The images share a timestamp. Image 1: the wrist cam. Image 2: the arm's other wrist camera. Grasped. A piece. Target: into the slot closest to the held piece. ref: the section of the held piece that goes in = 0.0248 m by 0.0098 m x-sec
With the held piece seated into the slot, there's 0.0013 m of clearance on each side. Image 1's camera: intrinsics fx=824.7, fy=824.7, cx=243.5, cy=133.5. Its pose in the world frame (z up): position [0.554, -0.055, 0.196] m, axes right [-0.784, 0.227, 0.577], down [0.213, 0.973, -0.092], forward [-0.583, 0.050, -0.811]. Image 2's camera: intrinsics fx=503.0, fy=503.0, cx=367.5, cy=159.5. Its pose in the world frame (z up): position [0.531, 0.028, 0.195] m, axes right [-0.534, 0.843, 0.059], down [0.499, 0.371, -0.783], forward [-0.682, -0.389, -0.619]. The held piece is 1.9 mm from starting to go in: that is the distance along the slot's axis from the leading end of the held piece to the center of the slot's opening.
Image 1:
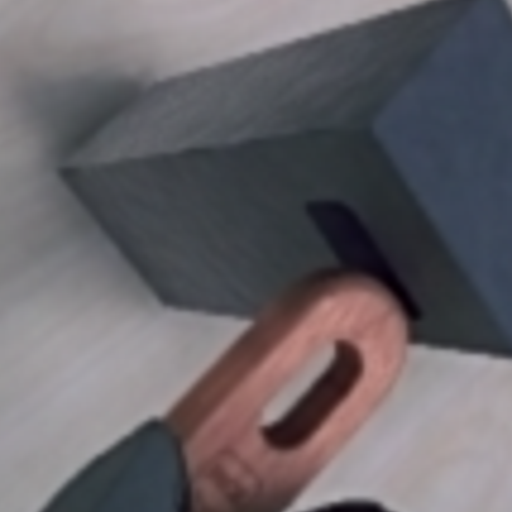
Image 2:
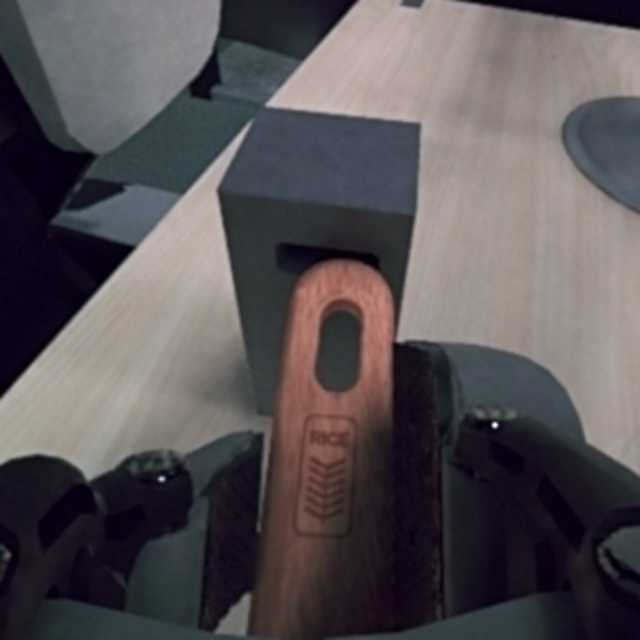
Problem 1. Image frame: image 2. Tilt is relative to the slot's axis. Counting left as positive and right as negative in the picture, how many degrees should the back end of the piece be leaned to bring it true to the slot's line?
7°
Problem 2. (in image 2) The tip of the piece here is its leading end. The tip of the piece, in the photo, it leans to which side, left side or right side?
left
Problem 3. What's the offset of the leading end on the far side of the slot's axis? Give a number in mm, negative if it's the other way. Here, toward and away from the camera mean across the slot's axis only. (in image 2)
-3.5
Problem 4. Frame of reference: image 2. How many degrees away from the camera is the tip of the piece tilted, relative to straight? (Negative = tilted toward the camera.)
-17°
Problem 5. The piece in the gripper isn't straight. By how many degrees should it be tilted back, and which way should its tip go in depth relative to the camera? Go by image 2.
17°, tip away from the camera
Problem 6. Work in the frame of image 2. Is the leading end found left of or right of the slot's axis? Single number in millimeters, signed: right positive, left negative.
4.5
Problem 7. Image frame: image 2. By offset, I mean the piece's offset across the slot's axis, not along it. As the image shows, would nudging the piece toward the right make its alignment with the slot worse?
Yes
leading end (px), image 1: (383, 290)
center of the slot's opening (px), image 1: (362, 261)
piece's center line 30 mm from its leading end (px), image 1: (257, 425)
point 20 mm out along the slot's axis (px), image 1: (294, 349)
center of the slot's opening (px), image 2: (327, 263)
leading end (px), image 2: (344, 264)
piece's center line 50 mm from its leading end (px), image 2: (327, 503)
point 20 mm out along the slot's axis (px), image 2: (311, 331)
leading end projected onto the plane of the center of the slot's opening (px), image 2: (346, 258)
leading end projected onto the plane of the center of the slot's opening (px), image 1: (389, 282)
